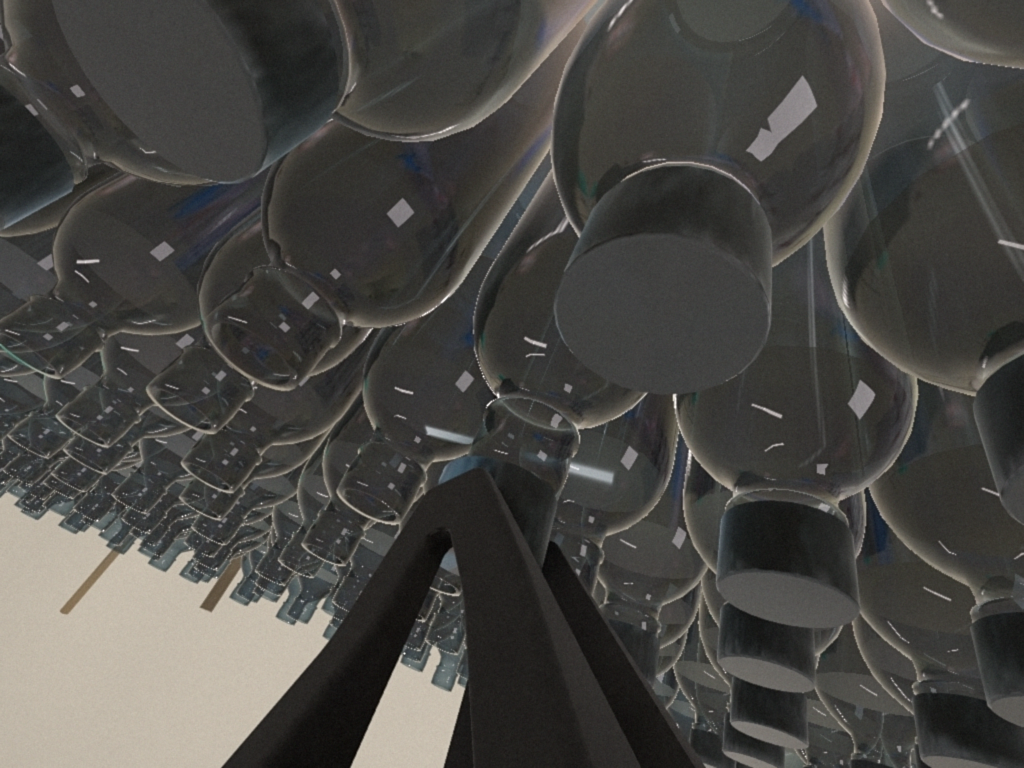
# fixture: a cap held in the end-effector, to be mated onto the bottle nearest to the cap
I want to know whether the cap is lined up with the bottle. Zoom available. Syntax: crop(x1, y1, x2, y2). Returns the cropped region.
crop(360, 370, 580, 590)
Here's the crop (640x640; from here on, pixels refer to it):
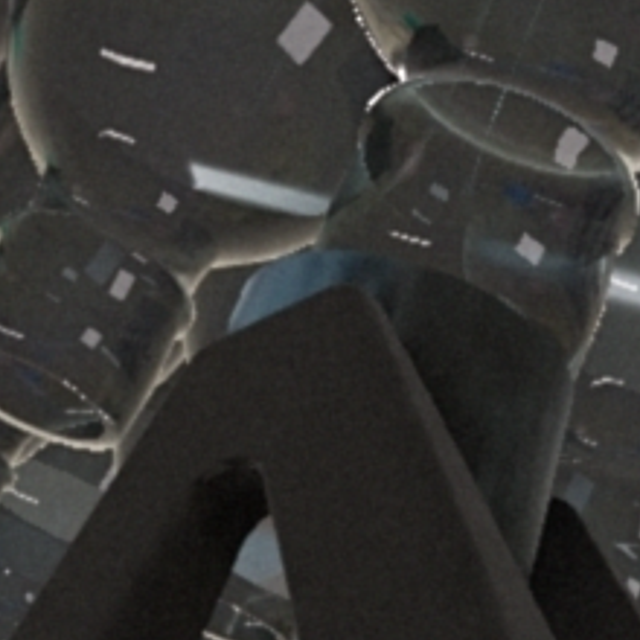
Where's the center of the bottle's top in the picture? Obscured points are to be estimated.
(435,333)
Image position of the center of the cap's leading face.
(404,354)
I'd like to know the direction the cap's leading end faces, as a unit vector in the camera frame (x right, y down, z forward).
[0.27, -0.72, 0.64]
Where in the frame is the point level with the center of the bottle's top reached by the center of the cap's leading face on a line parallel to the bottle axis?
(421,313)
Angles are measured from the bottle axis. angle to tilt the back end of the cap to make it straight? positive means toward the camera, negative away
-2.7°
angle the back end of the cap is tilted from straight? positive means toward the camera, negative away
+2.7°
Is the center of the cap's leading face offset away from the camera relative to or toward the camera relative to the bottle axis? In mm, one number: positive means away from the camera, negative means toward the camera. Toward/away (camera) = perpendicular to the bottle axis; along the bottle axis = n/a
-2.4
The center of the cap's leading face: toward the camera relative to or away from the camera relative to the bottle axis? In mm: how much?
toward, 2.4 mm
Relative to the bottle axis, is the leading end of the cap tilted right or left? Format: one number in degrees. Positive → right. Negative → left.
-3.1
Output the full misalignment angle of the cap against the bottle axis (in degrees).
4.1°
